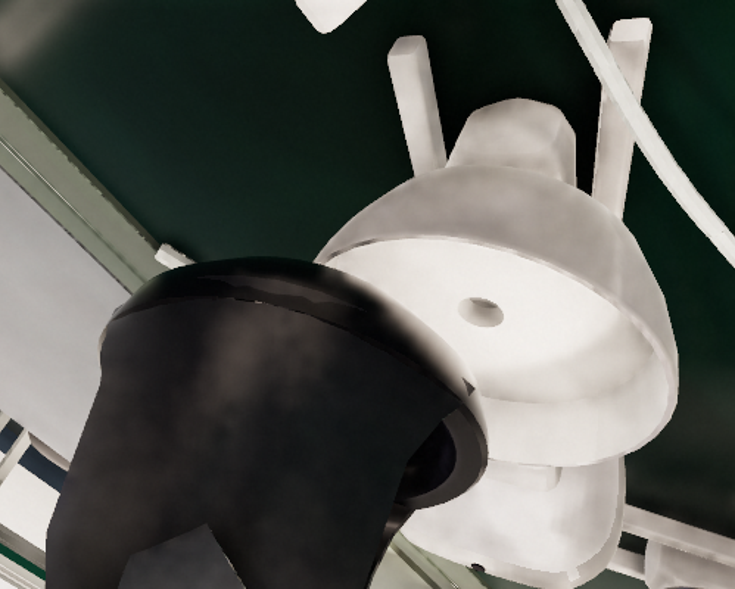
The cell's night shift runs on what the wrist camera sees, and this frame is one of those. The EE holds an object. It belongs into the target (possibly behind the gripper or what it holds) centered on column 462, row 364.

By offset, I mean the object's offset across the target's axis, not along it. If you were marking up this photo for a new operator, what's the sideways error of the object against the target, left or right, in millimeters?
Left, 36 mm

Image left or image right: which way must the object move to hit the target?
Image right

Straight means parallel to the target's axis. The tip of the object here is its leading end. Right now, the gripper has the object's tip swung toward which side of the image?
Left

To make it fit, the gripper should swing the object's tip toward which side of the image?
Right

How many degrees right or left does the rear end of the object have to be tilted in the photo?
7° left.

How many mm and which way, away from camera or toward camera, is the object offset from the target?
7 mm toward the camera.

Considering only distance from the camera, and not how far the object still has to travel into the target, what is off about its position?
It is too close to the camera

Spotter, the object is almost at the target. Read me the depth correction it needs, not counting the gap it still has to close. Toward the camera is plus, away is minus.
-7 mm
